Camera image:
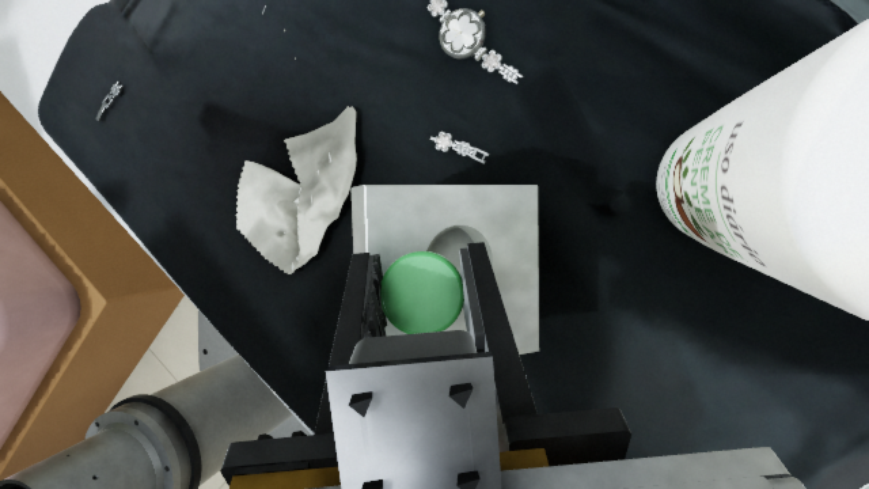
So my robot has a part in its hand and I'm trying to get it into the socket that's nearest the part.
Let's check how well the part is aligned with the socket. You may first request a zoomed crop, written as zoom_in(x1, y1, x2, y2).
zoom_in(290, 170, 570, 450)
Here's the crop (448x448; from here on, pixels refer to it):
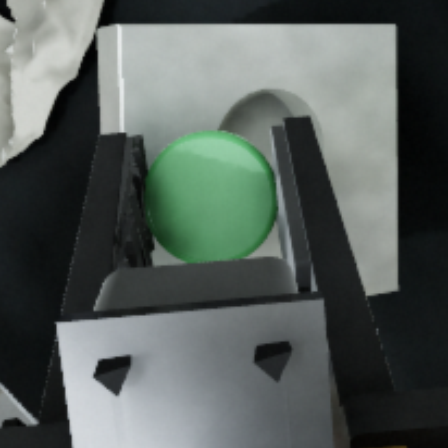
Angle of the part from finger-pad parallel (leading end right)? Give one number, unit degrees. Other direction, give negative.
1
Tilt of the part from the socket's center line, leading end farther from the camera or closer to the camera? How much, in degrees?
Farther, 25°
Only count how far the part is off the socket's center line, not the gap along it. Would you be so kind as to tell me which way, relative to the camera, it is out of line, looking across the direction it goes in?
Toward the camera
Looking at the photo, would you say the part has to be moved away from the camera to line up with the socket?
Yes
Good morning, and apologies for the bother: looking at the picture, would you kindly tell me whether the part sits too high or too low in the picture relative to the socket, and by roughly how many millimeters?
Too low, by 15.3 mm
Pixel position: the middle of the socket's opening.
[271, 149]
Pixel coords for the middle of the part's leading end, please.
[214, 190]
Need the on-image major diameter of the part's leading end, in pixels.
120 px
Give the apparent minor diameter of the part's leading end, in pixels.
119 px
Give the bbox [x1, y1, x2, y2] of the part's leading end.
[154, 130, 274, 251]
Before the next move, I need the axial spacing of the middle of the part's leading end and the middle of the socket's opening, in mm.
10.5 mm
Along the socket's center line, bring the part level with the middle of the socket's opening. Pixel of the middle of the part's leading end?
[200, 185]
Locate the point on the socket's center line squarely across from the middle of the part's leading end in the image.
[288, 153]
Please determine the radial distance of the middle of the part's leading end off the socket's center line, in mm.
23.9 mm
